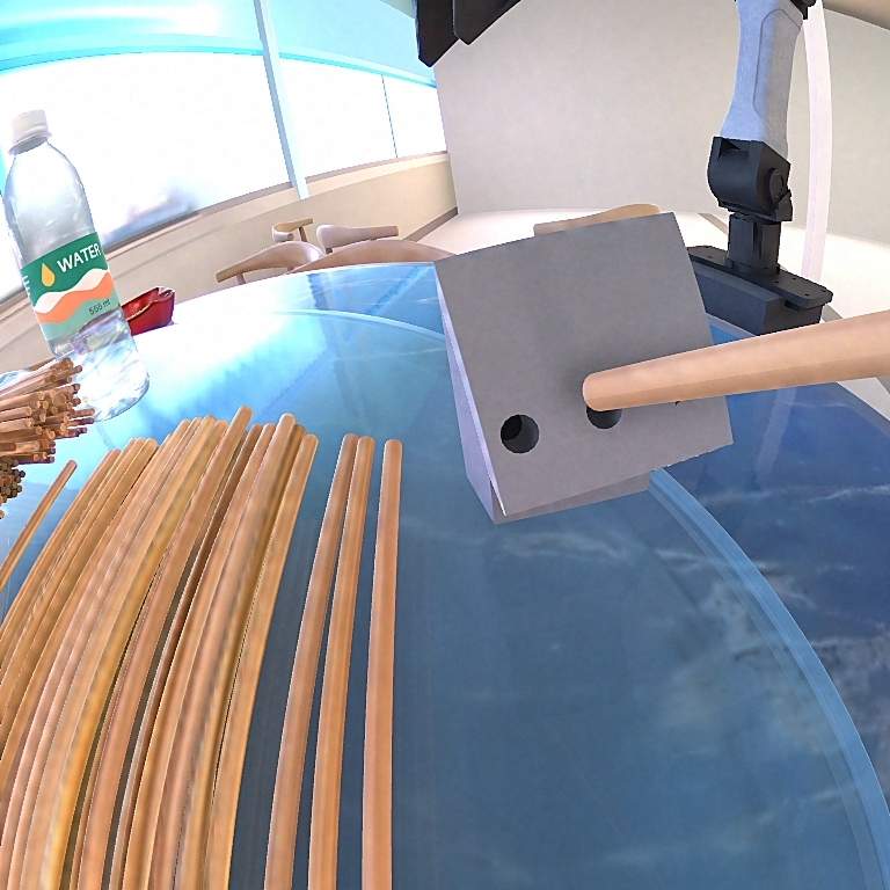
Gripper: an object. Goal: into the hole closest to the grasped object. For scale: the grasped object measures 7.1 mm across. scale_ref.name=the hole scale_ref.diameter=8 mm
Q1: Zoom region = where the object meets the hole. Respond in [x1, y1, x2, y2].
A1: [500, 330, 700, 530]
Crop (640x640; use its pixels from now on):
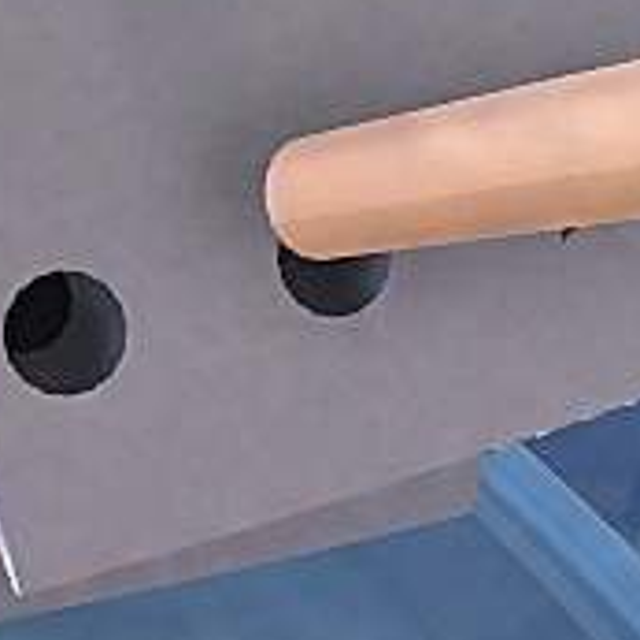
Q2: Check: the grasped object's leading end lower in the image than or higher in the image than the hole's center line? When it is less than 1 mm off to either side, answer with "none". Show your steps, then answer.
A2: Leading end at (307, 199), hole at (335, 255)
Gap along the axis ≈ 8.8 mm
Pushed straight in, it lands at (266, 197)
Its miss has a component of 51.0 px toward the top of the picture
Scale that way ≈ 15.49 px/mm
Offset = 51.0 / 15.49 = 3.3 mm
Final answer: higher
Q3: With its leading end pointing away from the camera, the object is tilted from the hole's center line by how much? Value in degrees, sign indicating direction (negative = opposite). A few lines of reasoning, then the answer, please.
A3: Leading end at (307, 199)
20 mm back along its center line: (558, 153)
If it were straight, that would be at (439, 205)
The difference has a component of 128.2 px further from the camera
At about 18.79 px/mm, that's 128.2 / 18.79 = 6.8 mm
Its rear end leans asin(6.8 / 20) = 20° that way, so its leading end points nearer to the camera
Final answer: -20
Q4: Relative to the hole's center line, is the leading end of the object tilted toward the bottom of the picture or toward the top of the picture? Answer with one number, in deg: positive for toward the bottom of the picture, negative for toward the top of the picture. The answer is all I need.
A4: 9
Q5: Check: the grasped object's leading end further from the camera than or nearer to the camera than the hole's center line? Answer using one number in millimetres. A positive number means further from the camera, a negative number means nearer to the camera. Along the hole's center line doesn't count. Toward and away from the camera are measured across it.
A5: -5.1
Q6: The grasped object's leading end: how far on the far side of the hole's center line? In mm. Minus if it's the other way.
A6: -5.1
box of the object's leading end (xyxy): [260, 139, 353, 259]
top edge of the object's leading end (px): (306, 138)
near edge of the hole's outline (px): (277, 249)
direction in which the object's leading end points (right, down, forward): [-0.34, 0.02, 0.94]
